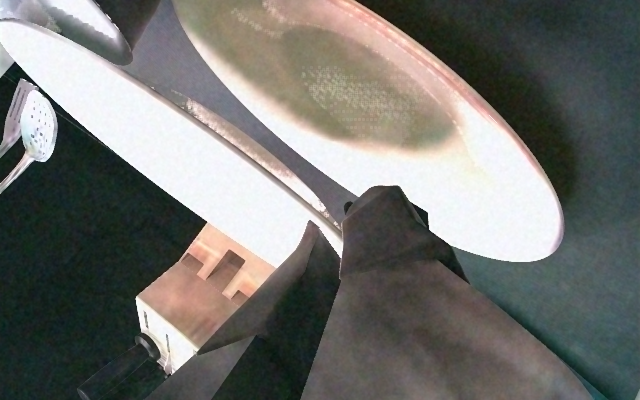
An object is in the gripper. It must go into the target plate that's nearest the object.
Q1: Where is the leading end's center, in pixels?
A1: (236, 161)

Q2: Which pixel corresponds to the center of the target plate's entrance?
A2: (350, 132)

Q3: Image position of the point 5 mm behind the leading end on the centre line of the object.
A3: (222, 180)

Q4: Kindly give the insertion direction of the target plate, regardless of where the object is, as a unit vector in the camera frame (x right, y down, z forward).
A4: [0.58, -0.80, 0.18]

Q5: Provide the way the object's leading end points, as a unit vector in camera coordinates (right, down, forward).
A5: [0.56, -0.80, 0.23]

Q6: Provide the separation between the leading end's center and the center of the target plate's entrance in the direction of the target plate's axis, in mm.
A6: 20.5

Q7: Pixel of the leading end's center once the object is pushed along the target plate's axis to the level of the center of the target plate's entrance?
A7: (292, 87)

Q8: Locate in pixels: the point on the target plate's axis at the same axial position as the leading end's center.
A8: (296, 206)

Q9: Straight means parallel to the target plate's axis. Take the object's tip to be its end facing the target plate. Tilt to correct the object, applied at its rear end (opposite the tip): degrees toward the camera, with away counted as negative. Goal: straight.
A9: -3°

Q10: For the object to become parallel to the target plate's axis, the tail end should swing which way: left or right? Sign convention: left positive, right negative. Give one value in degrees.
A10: +1

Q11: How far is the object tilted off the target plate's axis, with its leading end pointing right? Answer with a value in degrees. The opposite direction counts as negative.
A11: -1

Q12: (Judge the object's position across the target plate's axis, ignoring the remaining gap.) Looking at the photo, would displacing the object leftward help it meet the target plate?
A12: No
